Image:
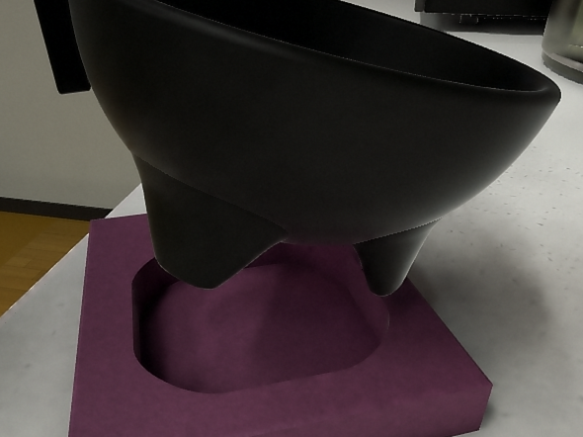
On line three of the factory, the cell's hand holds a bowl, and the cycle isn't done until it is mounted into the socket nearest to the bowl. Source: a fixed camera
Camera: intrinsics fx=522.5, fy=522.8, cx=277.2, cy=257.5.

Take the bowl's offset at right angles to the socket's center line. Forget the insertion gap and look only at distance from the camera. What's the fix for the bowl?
Move it away from the camera.

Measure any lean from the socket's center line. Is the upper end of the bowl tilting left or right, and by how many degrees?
Right, 13.9 degrees

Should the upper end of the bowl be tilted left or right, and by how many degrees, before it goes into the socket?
Left, 13.9 degrees

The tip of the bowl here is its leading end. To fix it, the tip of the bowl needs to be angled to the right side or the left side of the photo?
It needs to be angled to the right side.

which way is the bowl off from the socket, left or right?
right

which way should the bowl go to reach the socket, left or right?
left
